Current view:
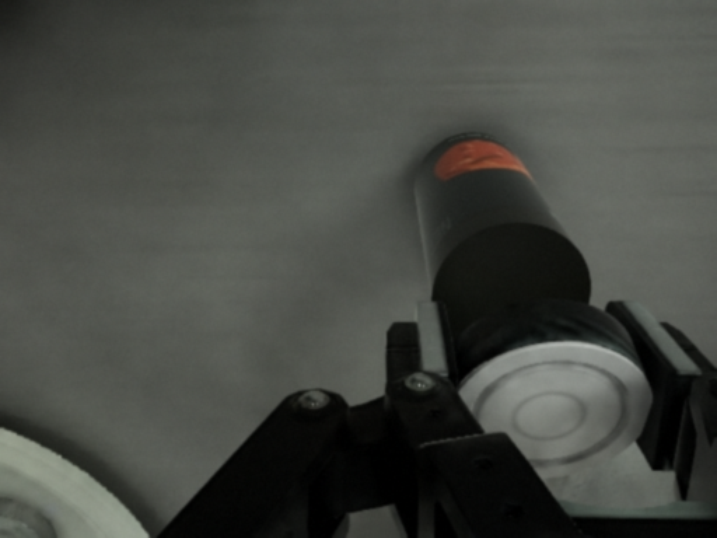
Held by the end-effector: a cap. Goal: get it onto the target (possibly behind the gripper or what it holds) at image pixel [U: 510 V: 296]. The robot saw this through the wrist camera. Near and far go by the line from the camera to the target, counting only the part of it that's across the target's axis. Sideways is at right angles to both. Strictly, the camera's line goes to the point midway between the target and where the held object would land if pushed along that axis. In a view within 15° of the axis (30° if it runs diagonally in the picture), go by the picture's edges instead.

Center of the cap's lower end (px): x=537, y=370
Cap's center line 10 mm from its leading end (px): x=546, y=406
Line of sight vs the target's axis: 30 degrees
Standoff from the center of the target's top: 31.0 mm
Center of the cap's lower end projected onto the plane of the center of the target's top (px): x=511, y=302
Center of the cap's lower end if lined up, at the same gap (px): x=536, y=363
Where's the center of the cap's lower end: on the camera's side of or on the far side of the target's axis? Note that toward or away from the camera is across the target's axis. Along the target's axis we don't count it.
Far side
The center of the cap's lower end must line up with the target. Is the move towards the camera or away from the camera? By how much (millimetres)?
1.6 mm towards
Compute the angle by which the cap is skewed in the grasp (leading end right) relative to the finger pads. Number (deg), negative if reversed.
0
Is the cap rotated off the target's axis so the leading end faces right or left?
Right
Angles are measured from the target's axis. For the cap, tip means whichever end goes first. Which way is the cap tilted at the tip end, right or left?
Right
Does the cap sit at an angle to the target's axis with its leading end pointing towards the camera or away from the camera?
Towards
